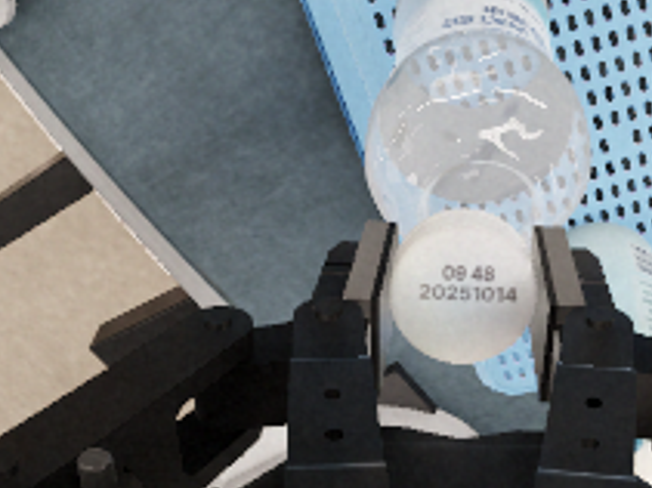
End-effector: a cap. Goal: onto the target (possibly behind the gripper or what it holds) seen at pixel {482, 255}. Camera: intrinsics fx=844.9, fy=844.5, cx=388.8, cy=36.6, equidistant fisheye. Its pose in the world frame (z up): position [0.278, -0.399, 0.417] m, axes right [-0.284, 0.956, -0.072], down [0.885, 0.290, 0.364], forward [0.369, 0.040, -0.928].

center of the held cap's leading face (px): (462, 278)
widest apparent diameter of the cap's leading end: 144 px
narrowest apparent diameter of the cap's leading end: 137 px
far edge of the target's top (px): (482, 299)
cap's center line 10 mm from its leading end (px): (463, 290)
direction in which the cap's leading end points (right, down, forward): [0.08, 0.05, 1.00]
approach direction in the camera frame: [0.07, -0.36, 0.93]
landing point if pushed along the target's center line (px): (462, 254)
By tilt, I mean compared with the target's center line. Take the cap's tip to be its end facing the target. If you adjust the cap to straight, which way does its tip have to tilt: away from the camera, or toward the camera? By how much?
Toward the camera, 24 degrees
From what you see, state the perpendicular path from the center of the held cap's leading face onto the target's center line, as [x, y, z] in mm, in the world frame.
[-1.1, 4.1, 0.0]
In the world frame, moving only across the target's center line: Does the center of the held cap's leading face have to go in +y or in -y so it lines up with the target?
+y
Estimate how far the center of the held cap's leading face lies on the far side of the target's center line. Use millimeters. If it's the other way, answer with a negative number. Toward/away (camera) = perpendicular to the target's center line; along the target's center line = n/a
0
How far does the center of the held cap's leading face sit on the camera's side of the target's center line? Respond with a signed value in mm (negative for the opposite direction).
0
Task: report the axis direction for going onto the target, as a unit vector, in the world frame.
[0.00, 0.00, -1.00]
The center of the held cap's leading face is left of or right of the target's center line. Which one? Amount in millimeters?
4 mm left
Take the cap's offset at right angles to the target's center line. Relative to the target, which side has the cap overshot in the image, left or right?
Left
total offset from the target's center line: 4 mm
